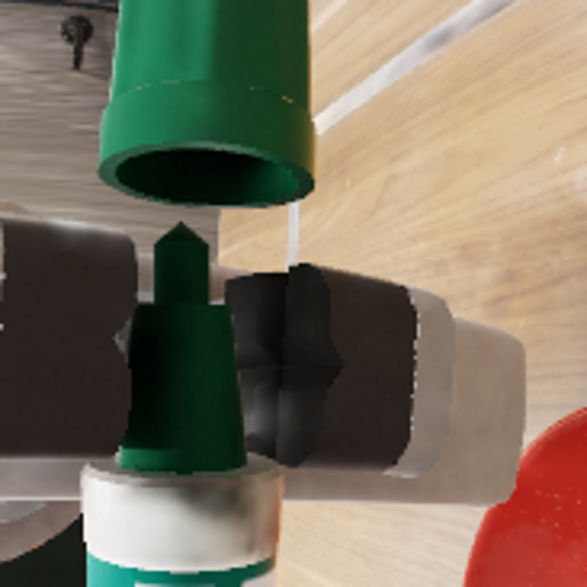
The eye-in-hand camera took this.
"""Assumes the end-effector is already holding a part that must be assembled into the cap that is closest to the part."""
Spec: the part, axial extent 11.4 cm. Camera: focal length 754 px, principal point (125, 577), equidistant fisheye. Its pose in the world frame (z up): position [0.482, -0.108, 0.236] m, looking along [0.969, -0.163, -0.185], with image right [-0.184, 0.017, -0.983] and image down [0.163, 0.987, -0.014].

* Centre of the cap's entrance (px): (206, 179)
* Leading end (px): (180, 220)
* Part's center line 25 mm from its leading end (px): (182, 519)
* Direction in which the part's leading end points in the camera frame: [-0.02, -0.95, -0.32]
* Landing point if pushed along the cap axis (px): (183, 178)

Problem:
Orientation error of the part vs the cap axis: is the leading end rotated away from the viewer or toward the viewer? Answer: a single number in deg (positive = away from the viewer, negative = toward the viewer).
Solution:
-6.6

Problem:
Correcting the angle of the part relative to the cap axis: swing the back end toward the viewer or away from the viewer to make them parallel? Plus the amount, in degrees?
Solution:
Toward, 6.6 degrees

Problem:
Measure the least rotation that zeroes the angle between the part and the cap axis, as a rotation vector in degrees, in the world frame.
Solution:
[5, -2, 5]

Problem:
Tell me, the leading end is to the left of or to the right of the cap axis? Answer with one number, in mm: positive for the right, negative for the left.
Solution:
-1.9

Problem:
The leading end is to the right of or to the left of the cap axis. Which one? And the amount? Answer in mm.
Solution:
Left, 1.9 mm

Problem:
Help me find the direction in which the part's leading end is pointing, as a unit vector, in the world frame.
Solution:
[-0.46, -0.88, 0.09]

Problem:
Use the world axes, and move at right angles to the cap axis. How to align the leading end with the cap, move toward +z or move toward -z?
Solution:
-z

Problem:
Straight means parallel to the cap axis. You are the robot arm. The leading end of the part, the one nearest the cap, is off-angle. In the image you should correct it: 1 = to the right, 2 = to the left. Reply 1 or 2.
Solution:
1

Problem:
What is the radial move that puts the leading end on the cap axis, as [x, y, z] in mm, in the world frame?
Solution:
[-0.4, 0.2, -1.8]
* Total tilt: 7.7 degrees
